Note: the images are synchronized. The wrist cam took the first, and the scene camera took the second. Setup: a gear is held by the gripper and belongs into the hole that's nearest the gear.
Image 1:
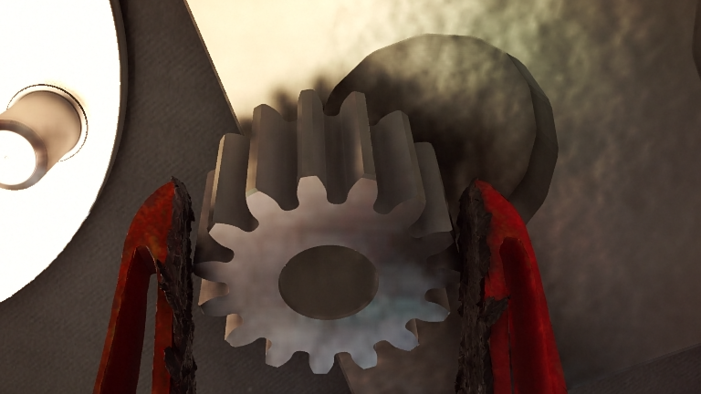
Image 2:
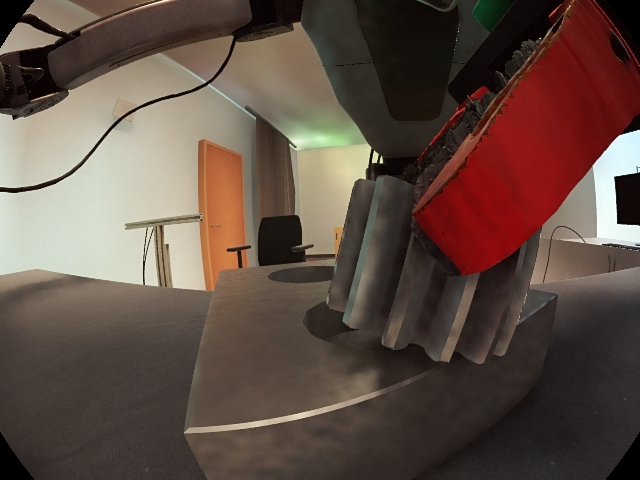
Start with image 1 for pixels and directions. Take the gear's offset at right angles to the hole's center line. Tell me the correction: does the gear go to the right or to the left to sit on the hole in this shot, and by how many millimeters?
To the right, 21.4 millimeters
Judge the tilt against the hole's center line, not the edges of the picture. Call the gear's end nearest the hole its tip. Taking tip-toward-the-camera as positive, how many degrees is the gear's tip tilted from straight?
15.4 degrees
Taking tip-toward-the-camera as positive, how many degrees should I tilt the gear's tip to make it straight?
-15.4 degrees
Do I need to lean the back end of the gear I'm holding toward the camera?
Yes.
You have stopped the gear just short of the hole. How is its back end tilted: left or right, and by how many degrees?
Left, 4.7°
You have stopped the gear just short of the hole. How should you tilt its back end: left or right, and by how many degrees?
Right, 4.7°
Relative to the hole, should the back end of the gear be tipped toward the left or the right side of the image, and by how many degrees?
Toward the right side, 4.7 degrees
